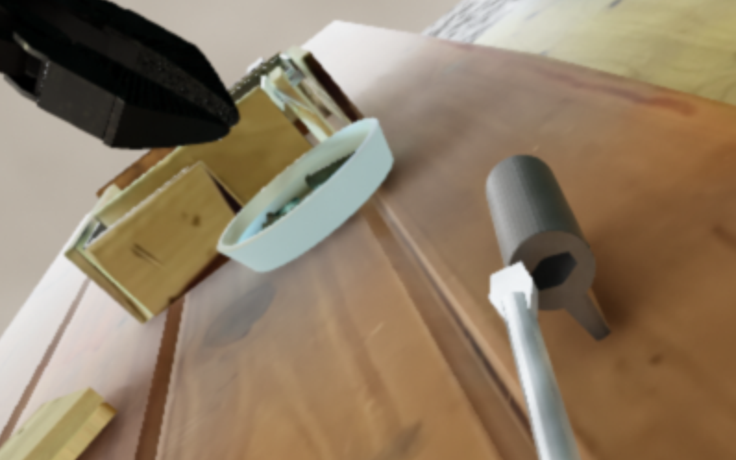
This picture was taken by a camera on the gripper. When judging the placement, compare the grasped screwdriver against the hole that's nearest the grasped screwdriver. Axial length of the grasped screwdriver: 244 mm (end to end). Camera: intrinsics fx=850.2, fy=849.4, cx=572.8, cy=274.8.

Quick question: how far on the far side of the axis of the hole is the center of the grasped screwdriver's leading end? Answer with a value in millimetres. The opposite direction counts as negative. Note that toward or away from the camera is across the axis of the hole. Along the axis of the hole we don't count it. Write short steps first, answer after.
Leading end at (506, 270), hole at (552, 271)
Gap along the axis ≈ 1.7 mm
Pushed straight in, it lands at (505, 266)
Its miss has a component of 18.4 px nearer to the camera
Scale that way ≈ 4.11 px/mm
Offset = 18.4 / 4.11 = 4.5 mm
Final answer: -4.5
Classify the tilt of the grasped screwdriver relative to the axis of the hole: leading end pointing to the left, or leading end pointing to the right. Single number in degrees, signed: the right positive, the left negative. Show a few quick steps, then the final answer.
Leading end at (506, 270)
50 mm back along its center line: (542, 398)
If it were straight, that would be at (539, 397)
The difference has a component of 2.5 px to the right
At about 6.13 px/mm, that's 2.5 / 6.13 = 0.4 mm
Its back end leans asin(0.4 / 50) = 0° that way
Final answer: 0
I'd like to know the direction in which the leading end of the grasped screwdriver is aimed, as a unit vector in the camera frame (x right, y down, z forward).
[-0.19, -0.42, 0.89]
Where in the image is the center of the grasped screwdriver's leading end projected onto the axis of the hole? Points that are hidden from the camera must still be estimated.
(553, 274)
